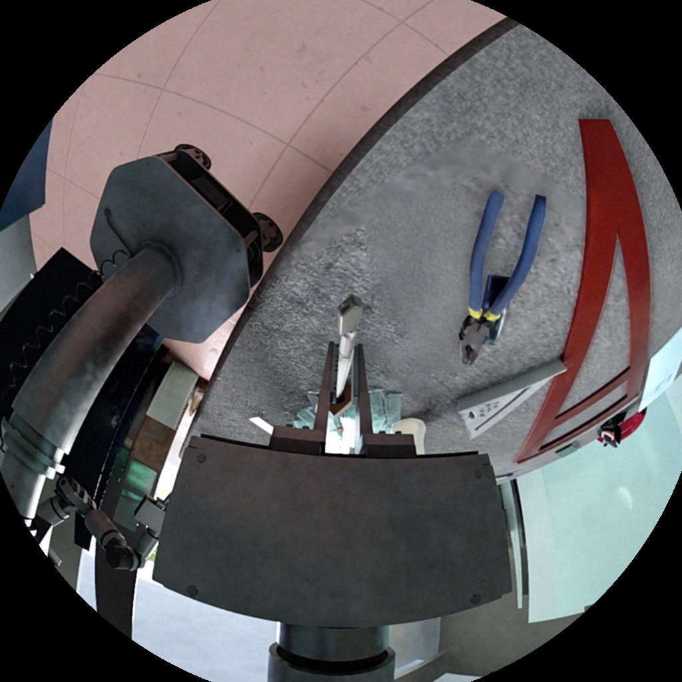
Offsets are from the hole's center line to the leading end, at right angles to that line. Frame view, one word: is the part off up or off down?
up
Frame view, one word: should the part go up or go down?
down
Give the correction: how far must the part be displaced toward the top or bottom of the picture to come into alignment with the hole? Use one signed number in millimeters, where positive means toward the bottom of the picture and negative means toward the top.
+2.1 mm
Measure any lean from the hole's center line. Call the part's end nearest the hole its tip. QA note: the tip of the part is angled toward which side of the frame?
Left
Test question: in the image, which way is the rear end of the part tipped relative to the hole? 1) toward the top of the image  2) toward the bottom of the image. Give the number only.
1
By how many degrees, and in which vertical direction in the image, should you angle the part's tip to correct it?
6° up
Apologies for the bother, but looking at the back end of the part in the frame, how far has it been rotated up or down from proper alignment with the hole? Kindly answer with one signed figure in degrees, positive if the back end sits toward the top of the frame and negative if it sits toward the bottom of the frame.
+6°
